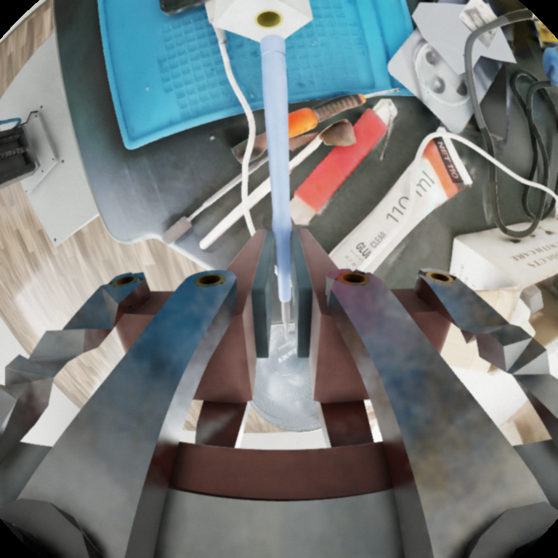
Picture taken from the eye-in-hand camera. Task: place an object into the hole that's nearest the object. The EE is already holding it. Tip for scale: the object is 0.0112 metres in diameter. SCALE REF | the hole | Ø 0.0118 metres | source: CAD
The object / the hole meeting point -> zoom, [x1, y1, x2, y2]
[200, 0, 360, 160]
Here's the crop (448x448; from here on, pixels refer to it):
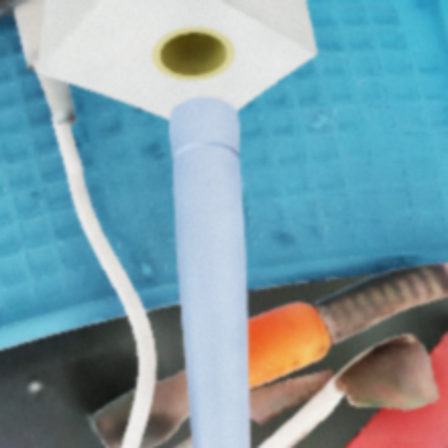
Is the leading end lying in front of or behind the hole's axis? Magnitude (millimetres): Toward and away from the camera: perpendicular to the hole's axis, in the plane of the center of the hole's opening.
in front, 3 mm
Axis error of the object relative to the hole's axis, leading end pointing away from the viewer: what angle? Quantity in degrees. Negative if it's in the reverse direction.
-11
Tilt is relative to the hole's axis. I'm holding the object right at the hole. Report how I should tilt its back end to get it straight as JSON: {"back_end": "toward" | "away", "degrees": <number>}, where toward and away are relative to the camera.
{"back_end": "toward", "degrees": 11}
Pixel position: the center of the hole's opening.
[193, 54]
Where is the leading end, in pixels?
[203, 109]
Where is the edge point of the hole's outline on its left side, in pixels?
[159, 57]
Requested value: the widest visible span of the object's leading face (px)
68 px
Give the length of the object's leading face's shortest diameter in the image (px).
33 px
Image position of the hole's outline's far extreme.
[195, 75]
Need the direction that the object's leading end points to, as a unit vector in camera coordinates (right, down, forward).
[-0.05, -0.94, -0.33]
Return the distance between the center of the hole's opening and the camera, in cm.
15.0 cm
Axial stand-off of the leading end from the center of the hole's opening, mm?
20 mm
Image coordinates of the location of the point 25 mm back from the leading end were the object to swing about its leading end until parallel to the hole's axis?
[210, 216]
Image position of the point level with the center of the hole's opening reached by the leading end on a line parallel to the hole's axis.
[198, 42]
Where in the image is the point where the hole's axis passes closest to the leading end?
[197, 122]
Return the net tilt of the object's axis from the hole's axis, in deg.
11 degrees
